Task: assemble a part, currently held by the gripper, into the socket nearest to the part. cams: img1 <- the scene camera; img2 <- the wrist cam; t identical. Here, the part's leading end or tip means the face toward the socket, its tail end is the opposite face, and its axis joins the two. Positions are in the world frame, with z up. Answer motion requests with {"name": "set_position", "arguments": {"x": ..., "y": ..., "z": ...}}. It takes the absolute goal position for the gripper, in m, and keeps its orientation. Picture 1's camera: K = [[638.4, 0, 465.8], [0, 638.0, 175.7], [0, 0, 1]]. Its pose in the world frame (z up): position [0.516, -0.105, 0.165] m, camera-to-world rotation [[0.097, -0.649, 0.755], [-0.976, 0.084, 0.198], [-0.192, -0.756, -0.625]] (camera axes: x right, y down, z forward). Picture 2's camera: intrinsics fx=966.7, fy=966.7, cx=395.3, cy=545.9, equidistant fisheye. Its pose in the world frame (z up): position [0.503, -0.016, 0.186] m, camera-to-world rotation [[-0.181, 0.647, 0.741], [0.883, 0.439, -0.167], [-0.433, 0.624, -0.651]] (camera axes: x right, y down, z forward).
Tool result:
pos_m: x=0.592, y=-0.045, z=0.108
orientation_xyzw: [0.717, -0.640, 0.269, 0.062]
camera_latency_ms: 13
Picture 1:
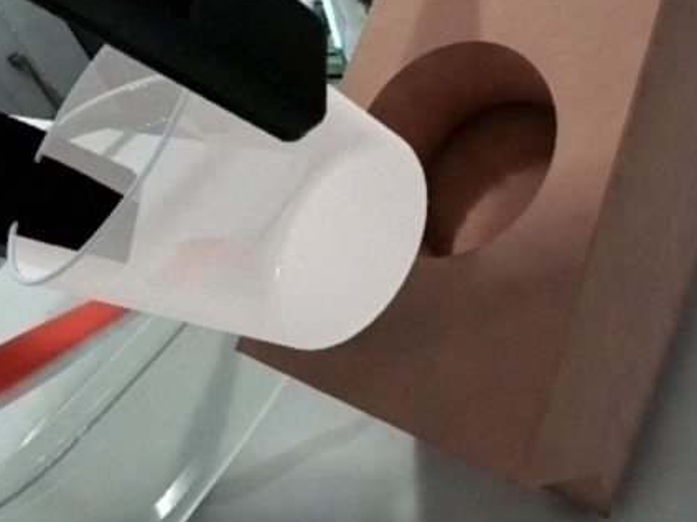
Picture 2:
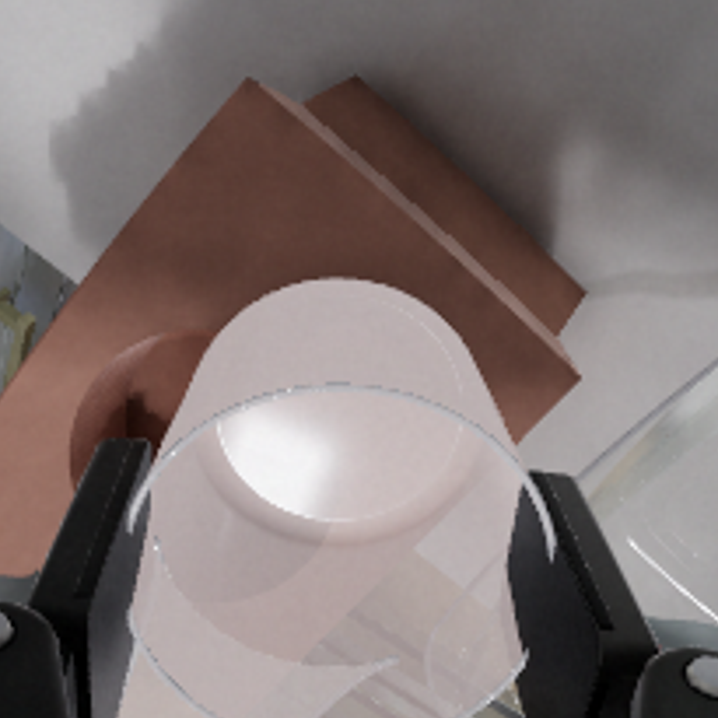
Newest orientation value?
[0.717, -0.640, 0.269, 0.062]
